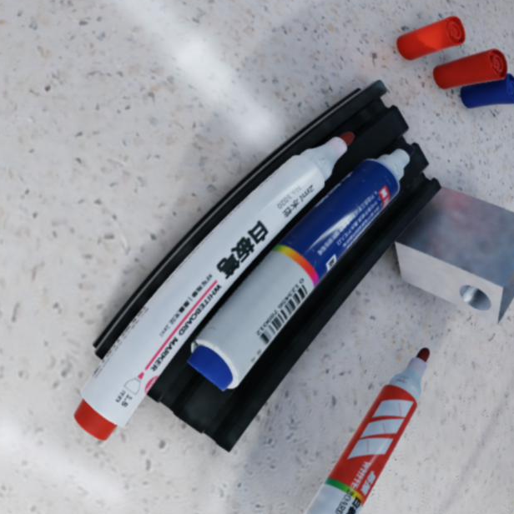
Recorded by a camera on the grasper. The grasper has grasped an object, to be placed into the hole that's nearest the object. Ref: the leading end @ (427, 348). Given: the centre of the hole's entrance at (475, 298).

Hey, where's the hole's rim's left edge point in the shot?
(460, 288)

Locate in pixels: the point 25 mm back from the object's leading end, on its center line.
(400, 395)

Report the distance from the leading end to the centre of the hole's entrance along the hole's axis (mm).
33.8

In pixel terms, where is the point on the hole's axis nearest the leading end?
(436, 356)

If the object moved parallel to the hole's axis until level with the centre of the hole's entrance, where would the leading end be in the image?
(466, 290)

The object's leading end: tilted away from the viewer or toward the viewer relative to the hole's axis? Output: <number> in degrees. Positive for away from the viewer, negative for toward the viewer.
14

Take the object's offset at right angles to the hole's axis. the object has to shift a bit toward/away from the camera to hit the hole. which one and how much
away, 1.4 mm

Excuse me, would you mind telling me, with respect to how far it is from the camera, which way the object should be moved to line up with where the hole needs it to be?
Farther from the camera

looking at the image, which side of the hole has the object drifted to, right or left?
left

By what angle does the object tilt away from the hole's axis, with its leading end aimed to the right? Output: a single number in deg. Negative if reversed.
-4
